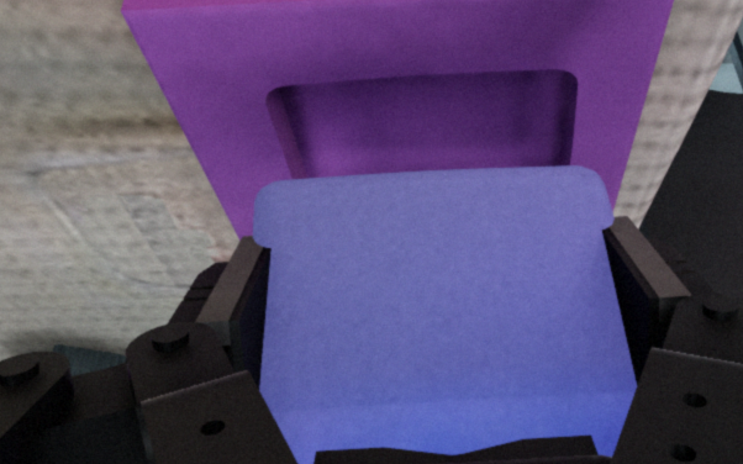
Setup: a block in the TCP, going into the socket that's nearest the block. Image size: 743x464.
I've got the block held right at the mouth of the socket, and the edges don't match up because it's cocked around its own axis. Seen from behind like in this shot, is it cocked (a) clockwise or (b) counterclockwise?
a

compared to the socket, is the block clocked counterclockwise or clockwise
clockwise

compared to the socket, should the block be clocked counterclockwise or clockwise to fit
counterclockwise

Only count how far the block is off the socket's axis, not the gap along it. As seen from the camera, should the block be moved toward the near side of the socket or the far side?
far
